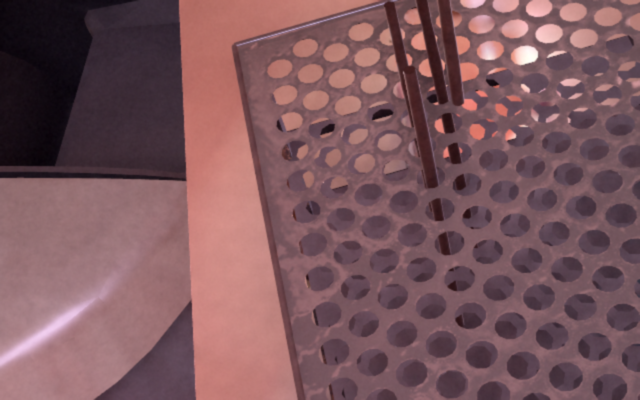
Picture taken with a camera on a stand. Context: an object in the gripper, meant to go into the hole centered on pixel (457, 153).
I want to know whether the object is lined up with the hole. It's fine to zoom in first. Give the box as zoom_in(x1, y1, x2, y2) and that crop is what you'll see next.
zoom_in(370, 0, 580, 210)
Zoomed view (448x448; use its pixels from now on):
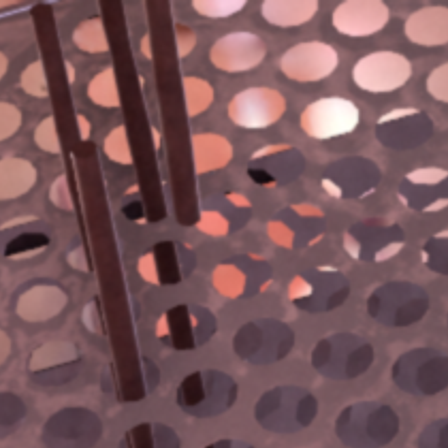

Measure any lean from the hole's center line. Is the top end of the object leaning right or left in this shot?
Right.

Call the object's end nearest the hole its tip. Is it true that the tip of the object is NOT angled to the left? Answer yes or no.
no

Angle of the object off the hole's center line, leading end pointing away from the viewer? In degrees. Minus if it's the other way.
-4

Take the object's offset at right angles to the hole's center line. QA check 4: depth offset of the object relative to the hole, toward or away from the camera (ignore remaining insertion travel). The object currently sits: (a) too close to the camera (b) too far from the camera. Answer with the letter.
a

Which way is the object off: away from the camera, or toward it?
toward

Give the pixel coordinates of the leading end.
(188, 217)

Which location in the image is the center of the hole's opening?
(186, 327)

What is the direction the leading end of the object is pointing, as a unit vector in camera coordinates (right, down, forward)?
[0.18, 0.66, 0.72]

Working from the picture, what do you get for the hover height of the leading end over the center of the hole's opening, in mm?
24 mm

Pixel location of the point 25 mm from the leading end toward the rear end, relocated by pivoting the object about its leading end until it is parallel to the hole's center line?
(161, 73)

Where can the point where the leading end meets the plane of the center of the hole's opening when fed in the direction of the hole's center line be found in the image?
(211, 341)
